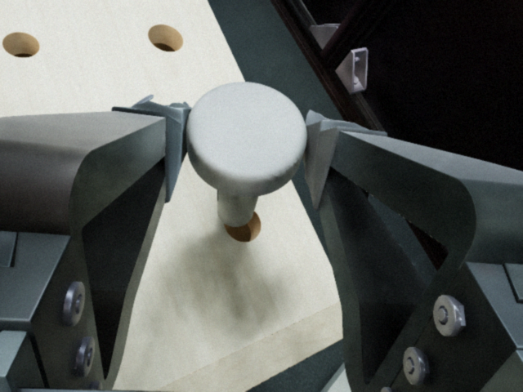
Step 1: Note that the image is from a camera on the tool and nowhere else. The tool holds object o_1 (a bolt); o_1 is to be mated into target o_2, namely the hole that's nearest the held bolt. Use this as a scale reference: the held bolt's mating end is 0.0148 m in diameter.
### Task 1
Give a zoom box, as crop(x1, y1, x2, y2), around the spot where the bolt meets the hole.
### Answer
crop(210, 130, 380, 300)
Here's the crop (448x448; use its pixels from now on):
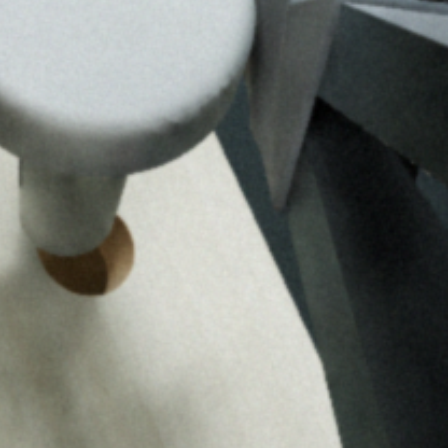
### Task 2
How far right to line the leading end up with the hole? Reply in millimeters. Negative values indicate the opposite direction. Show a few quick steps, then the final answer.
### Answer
Leading end at [66, 212], hole at [86, 246]
Gap along the axis ≈ 2.2 mm
Pushed straight in, it lands at [61, 218]
Its miss has a component of 25.6 px left
Scale that way ≈ 6.32 px/mm
Offset = 25.6 / 6.32 = 4.1 mm
Final answer: +4.1
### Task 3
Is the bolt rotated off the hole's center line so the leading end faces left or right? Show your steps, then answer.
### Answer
Leading end at [66, 212]
50 mm back along its center line: [96, 17]
If it were straight, that would be at [206, 45]
The difference has a component of 106.9 px left
At about 8.67 px/mm, that's 106.9 / 8.67 = 12.3 mm
Its tail end leans asin(12.3 / 50) = 14° that way, so its leading end points right
Final answer: right
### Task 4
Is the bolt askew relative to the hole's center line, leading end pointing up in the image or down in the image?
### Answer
down
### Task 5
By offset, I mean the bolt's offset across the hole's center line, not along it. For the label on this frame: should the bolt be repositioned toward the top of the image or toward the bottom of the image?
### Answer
Bottom
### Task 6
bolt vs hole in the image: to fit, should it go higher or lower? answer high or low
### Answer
low
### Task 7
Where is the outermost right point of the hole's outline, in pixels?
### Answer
[134, 253]
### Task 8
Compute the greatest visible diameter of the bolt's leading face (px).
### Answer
96 px
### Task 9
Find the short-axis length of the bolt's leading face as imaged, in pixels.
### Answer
87 px
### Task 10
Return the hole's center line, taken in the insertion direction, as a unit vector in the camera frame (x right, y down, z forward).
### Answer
[-0.37, 0.40, 0.84]
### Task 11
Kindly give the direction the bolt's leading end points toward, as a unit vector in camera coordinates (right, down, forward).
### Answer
[-0.12, 0.46, 0.88]
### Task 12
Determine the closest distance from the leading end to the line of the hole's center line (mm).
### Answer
5.7 mm
